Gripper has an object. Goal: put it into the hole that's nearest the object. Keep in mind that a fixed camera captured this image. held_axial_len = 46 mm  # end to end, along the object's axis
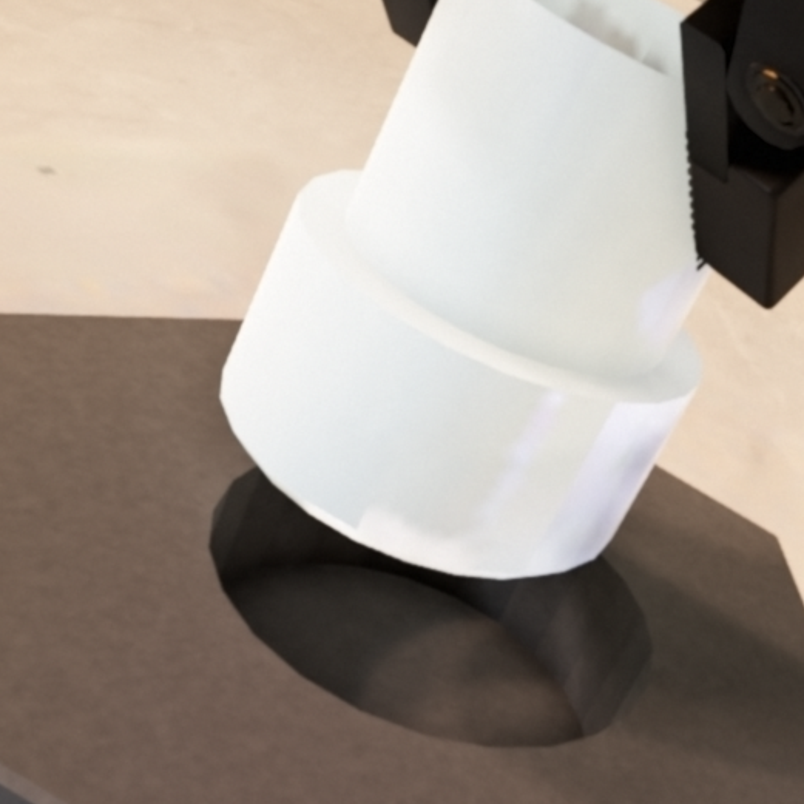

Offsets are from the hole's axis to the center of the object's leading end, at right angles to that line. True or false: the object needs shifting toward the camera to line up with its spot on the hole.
True

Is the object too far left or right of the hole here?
left

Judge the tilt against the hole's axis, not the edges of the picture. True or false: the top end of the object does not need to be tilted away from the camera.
True

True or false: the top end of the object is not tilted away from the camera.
False

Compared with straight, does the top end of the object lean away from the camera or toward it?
away
